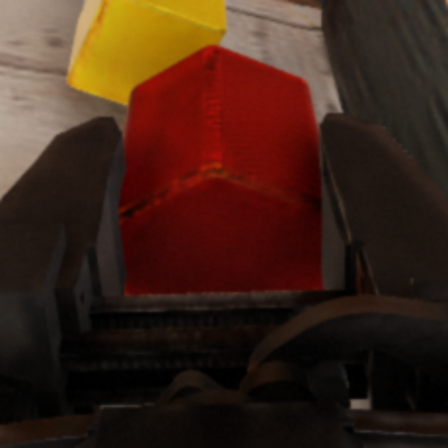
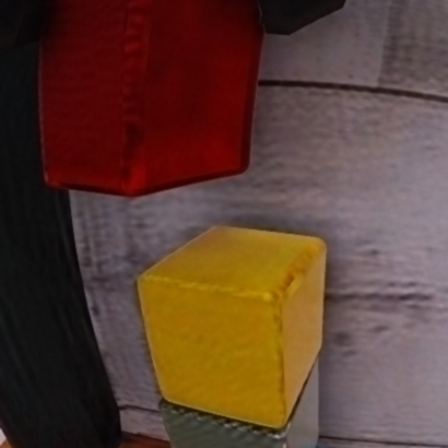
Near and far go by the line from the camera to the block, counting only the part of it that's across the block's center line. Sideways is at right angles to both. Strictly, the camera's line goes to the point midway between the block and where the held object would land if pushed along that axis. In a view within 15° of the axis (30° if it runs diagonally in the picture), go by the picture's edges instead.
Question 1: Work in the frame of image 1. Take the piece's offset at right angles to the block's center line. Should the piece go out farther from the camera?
No
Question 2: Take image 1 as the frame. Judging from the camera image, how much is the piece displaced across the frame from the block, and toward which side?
17 mm toward the right
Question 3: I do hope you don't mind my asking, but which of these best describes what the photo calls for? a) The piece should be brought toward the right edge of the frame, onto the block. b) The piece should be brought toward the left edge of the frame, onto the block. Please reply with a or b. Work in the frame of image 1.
b
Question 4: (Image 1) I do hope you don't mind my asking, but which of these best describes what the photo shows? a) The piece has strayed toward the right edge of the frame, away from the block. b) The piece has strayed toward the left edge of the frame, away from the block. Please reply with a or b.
a
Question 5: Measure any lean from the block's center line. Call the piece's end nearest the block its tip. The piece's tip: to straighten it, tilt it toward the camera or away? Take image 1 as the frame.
Toward, by 6°.
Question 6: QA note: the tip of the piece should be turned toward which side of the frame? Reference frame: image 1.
Left
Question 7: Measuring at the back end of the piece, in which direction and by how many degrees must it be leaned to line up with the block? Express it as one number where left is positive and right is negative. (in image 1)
-2°
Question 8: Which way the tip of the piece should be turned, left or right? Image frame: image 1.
It should be turned to the left.
